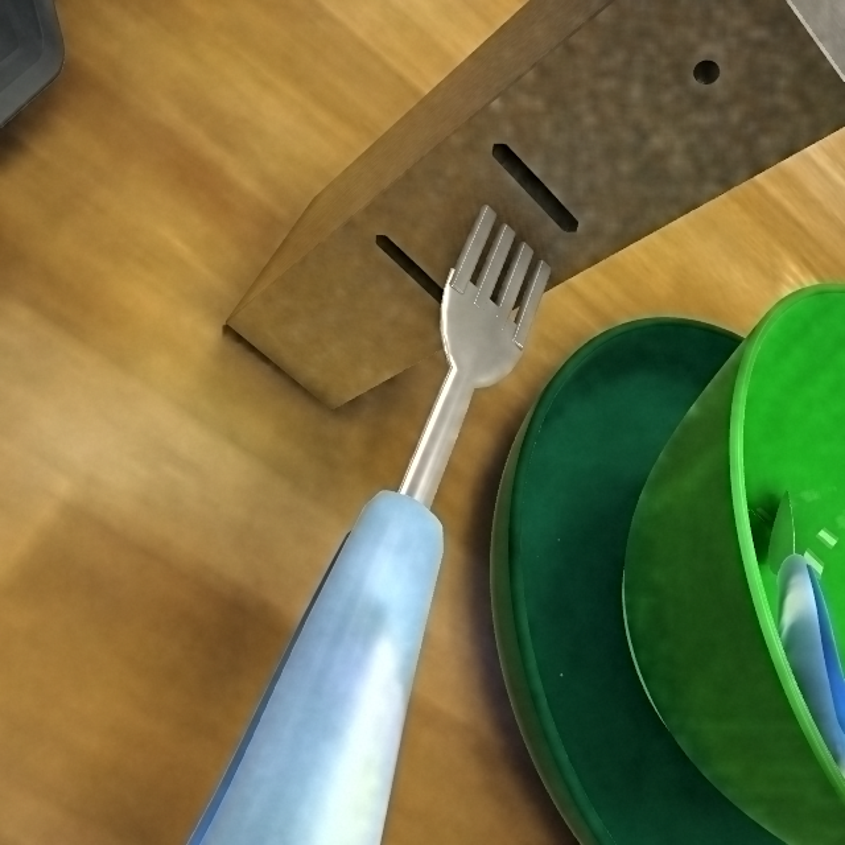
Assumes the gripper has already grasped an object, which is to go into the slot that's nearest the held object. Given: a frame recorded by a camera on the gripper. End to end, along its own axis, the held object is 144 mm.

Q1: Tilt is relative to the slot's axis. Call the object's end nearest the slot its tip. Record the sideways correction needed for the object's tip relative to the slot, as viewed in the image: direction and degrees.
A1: Right, 2°
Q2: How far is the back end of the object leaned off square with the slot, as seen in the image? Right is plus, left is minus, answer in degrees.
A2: 2°
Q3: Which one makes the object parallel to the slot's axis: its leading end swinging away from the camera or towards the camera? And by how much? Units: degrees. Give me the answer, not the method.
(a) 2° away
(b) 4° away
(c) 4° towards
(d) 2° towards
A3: b
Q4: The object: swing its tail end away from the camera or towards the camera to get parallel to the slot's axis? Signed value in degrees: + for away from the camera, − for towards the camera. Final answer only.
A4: -4
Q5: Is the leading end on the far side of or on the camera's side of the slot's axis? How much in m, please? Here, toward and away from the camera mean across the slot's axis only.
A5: 0.0099 m to the far side
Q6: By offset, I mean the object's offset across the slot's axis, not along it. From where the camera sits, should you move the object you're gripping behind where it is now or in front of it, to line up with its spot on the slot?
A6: In front
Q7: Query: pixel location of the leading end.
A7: x=517, y=237
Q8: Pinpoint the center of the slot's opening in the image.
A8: x=535, y=188
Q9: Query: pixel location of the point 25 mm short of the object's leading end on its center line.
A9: x=475, y=343
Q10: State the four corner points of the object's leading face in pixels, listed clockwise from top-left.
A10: x=480, y=206, x=486, y=202, x=553, y=267, x=546, y=271
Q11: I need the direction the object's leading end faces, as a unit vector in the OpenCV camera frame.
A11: [0.32, -0.79, 0.52]
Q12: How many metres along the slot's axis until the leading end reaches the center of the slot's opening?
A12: 0.0014 m
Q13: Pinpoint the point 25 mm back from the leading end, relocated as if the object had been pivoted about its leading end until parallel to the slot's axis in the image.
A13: x=472, y=334
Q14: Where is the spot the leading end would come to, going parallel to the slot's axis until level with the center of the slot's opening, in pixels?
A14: x=519, y=232
